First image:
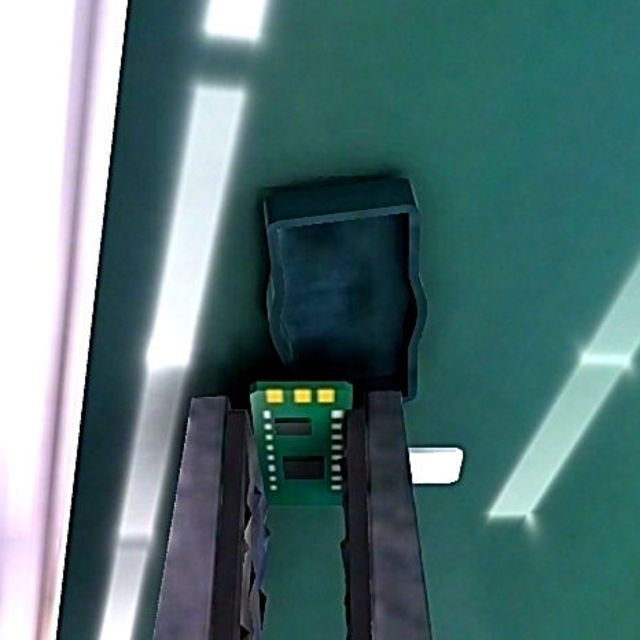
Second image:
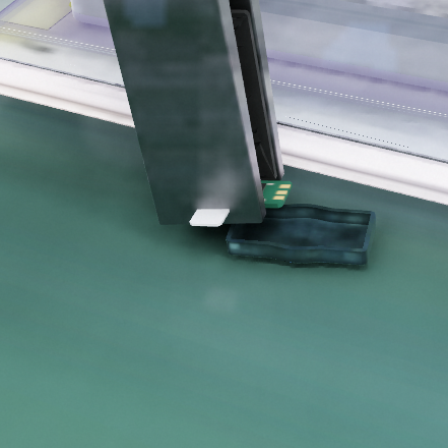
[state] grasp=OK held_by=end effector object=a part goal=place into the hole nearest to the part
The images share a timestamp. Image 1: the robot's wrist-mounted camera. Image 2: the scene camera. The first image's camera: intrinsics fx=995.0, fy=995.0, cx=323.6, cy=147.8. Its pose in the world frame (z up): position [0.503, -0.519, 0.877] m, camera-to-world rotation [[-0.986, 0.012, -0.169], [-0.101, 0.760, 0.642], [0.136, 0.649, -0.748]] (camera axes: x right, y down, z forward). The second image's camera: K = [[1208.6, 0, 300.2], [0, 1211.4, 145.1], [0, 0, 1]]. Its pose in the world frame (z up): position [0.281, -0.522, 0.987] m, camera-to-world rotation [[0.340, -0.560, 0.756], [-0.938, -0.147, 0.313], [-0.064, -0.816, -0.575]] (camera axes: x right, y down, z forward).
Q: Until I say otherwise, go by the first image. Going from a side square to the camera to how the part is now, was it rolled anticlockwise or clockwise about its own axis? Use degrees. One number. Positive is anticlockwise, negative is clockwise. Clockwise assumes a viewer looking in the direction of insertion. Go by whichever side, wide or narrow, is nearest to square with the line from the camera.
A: 1
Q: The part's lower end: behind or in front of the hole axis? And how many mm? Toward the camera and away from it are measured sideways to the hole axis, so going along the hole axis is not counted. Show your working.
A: The first image: leading end at [303, 443], hole at [348, 320]
The second image: leading end at [230, 195], hole at [301, 226]
Let g be the gap along the axis, d the offset away from the first image's camera, and s the offset to the right in the first image
s ≈ -7.3 mm
In the first image it looks 13.0 mm out along the axis: 0.78 g + 0.62 d + 0.03 s = 13.0
In the second image it looks -16.3 mm across the axis (right is positive): -0.98 d - 0.2 s = -16.3
Solving: g = 2.5 mm, d = 18.1 mm
=> behind, 18.1 mm
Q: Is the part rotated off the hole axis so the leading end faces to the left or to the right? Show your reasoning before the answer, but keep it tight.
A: Leading end at [303, 443]
10 mm back along its center line: [302, 527]
If it were straight, that would be at [314, 522]
The difference has a component of 12.9 px to the left
At about 9.08 px/mm, that's 12.9 / 9.08 = 1.4 mm
Its rear end leans asin(1.4 / 10) = 8° that way, so its leading end points to the right
=> right
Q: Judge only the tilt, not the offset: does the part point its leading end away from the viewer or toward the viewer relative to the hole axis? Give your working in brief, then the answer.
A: If it were straight, the part would be seen about 58° from end-on
It's seen about 63° from end-on
Its rear end leans 63 - 58 = 5° away from the viewer, so its leading end points toward the viewer
=> toward
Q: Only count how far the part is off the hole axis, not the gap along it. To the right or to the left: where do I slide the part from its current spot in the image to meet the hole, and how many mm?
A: To the right, 7.3 mm
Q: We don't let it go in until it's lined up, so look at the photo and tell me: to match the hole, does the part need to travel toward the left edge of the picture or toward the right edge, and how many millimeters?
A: Toward the right edge, 7.3 mm
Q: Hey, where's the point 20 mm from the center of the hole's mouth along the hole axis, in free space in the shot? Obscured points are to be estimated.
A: [382, 488]
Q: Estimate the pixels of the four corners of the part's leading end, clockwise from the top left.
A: [249, 380], [352, 380], [348, 496], [262, 496]
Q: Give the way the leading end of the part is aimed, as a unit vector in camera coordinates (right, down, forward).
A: [0.00, -0.73, 0.69]
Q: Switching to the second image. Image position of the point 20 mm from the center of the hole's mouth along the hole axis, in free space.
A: [295, 156]
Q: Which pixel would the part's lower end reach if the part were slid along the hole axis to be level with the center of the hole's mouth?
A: [231, 203]
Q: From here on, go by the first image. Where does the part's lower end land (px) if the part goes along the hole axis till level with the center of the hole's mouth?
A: [301, 425]
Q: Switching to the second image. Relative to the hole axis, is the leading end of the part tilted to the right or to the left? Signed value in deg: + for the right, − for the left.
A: 3
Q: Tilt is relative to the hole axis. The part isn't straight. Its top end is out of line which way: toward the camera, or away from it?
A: away
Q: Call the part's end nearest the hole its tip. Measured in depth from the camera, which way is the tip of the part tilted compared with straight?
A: Toward the camera
